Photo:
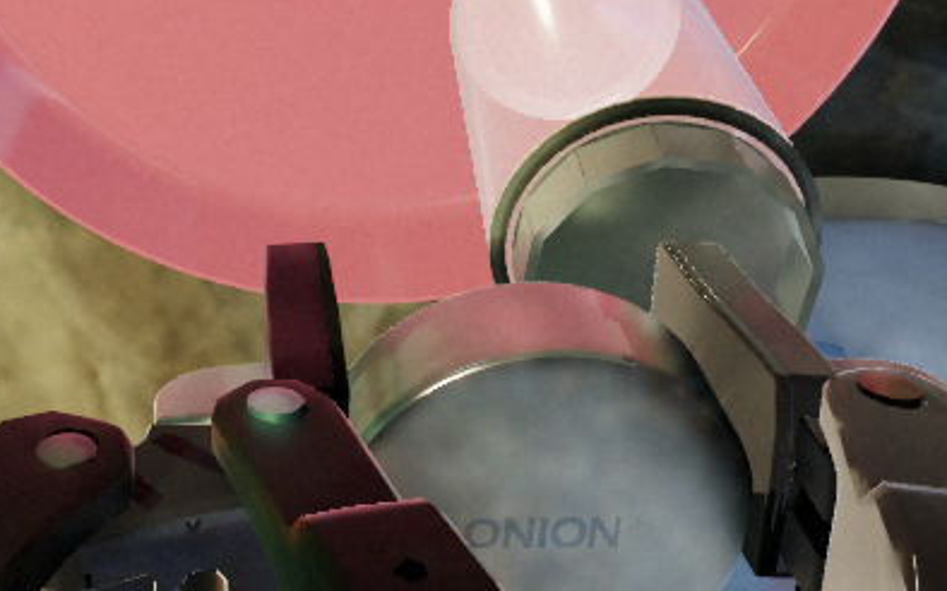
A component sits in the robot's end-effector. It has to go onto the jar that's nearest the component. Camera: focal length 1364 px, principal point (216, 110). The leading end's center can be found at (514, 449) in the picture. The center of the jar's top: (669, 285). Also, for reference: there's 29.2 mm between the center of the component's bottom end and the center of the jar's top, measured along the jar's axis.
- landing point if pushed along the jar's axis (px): (488, 298)
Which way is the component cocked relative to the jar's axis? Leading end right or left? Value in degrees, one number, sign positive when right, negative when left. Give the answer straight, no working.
-5
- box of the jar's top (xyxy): [520, 157, 822, 403]
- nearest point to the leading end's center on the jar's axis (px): (728, 437)
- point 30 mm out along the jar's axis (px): (730, 442)
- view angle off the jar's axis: 36°
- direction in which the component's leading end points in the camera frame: [-0.01, -0.41, 0.91]
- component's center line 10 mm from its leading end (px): (534, 512)
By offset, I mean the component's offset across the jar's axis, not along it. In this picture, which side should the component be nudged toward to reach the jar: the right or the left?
It should be nudged toward the right.
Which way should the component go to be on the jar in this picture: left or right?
right
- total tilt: 5°
